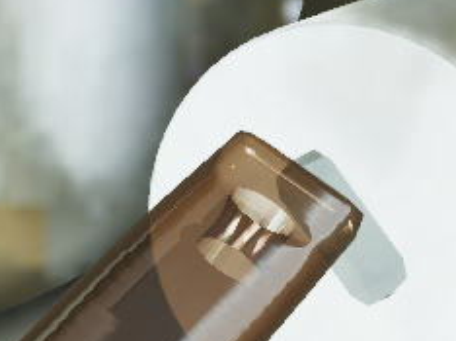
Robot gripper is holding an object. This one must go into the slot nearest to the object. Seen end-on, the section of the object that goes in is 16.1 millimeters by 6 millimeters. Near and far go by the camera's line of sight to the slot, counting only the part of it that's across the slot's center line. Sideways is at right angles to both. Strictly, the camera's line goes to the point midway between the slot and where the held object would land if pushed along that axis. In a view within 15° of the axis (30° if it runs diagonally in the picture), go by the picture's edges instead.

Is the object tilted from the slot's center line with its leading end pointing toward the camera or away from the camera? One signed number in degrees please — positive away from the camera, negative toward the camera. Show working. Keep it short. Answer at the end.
Leading end at (293, 186)
30 mm back along its center line: (217, 264)
If it were straight, that would be at (187, 236)
The difference has a component of 14.2 px toward the camera
At about 10.06 px/mm, that's 14.2 / 10.06 = 1.4 mm
Its tail end leans asin(1.4 / 30) = 3° that way, so its leading end points away from the camera
So: 3
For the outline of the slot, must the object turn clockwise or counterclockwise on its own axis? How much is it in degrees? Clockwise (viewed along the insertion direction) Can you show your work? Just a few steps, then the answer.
Across its leading end, its midline runs from (230, 142) to (357, 231)
Matched to the slot, that would run from (245, 126) to (342, 247)
So it's rolled about 17° counterclockwise
So: Clockwise, 17 deg
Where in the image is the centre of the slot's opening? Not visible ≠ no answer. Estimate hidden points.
(341, 227)
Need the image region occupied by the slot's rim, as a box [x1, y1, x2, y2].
[277, 152, 405, 303]
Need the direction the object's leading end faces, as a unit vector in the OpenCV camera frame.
[0.25, -0.24, 0.94]
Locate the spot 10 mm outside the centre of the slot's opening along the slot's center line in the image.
(309, 244)
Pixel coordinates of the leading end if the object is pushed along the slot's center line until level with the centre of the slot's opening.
(326, 171)
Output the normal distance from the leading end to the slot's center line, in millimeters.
5.9 mm
